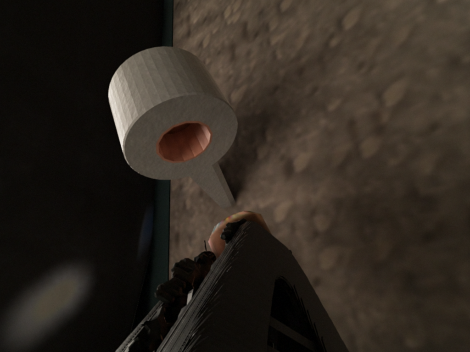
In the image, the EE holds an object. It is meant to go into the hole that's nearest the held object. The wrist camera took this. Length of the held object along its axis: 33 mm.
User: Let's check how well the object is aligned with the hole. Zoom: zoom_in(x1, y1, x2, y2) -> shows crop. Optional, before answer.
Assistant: zoom_in(70, 70, 270, 270)
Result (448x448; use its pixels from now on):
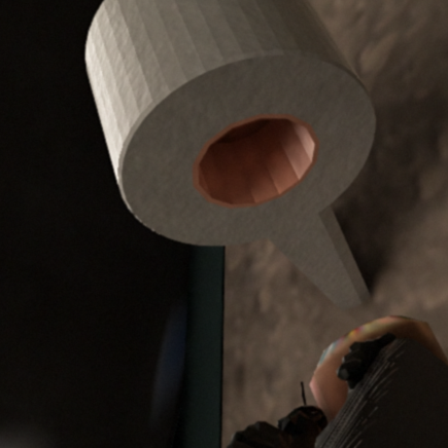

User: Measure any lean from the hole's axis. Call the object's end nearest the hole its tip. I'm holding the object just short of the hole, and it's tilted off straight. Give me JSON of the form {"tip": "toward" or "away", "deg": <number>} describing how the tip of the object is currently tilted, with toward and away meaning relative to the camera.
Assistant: {"tip": "toward", "deg": 6}

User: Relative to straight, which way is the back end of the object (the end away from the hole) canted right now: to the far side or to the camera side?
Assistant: Far side

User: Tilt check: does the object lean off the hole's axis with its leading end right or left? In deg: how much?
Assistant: 0 deg
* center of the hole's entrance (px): (257, 163)
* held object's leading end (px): (363, 339)
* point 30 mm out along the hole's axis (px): (333, 330)
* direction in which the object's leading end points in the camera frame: [-0.43, -0.80, 0.42]
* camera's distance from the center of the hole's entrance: 9.3 cm
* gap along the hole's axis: 32.7 mm
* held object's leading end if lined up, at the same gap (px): (341, 349)
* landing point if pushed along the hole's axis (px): (275, 156)
